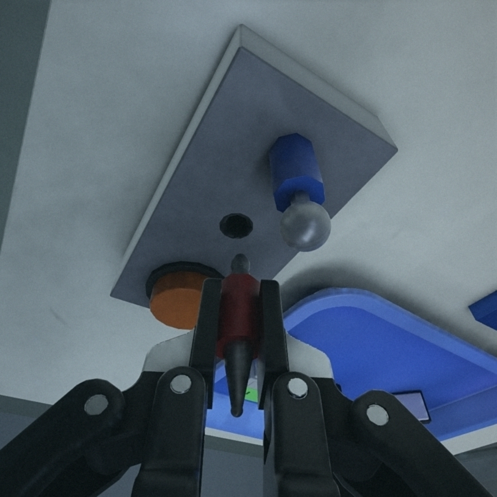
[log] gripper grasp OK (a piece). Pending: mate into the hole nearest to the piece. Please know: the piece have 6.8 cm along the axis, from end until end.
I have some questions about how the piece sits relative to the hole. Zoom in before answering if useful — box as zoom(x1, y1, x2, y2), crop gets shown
zoom(150, 170, 310, 330)
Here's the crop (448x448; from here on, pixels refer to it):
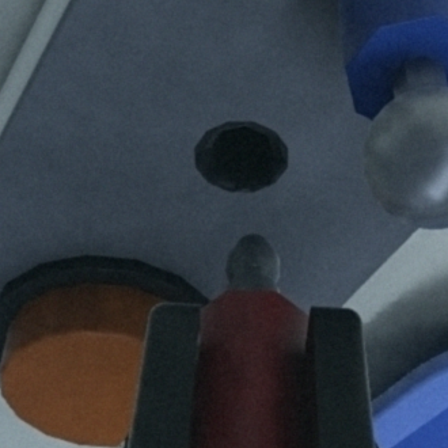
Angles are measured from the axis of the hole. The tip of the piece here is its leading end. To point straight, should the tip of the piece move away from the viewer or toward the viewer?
toward
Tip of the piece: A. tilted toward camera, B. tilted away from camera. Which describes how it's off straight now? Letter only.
B
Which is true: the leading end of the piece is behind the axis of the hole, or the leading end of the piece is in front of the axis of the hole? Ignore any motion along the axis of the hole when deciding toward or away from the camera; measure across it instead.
Behind
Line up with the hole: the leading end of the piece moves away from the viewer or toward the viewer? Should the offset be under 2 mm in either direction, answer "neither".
Toward
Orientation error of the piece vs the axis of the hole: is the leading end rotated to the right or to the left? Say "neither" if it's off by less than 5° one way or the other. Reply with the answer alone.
neither
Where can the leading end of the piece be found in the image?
(253, 245)
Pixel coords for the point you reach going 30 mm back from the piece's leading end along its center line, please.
(249, 397)
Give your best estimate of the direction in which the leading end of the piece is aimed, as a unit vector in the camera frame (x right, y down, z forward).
[0.00, -0.64, 0.77]
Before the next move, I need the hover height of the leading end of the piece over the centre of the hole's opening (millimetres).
15 mm
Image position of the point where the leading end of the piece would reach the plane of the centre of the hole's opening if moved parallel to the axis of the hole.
(253, 179)
